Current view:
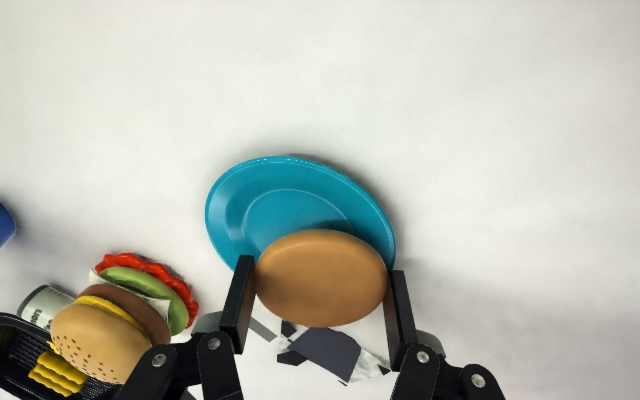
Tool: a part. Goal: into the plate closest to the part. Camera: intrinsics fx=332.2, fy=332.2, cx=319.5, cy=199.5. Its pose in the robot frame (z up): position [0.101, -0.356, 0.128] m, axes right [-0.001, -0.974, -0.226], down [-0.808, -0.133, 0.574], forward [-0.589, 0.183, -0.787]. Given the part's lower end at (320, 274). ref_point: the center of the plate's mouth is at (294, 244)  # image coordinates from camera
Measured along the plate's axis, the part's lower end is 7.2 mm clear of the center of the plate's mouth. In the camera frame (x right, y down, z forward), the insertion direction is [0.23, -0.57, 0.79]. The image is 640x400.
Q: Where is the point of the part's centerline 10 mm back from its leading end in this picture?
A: (320, 290)

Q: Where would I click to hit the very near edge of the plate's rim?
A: (316, 174)

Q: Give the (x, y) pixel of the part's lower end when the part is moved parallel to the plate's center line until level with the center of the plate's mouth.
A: (323, 264)

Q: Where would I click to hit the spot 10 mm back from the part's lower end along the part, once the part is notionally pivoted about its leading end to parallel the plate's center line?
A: (316, 290)

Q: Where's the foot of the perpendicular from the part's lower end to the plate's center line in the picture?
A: (290, 254)

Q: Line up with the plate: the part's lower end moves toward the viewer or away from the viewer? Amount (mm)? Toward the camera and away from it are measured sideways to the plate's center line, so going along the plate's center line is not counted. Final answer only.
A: toward, 6.8 mm

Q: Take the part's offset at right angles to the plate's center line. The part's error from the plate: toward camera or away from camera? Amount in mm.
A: Away from camera, 6.8 mm.

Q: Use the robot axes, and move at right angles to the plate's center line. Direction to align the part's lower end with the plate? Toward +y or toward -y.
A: +y

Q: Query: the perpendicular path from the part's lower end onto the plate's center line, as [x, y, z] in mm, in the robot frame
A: [11.1, 15.4, 0.0]

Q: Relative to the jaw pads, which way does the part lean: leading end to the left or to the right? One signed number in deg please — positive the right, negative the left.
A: -1

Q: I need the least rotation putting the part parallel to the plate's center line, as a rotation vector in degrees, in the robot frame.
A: [-12, 0, 0]

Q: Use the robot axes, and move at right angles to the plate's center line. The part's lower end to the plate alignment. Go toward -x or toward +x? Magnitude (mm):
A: +x, 11.1 mm

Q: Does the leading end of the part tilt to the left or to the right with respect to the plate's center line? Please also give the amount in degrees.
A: left, 11°

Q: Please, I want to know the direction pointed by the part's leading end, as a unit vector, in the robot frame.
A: [0.00, 0.21, -0.98]

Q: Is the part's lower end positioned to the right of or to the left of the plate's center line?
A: right

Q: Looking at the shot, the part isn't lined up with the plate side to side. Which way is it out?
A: Right

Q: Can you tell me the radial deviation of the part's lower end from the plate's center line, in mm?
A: 19.0 mm
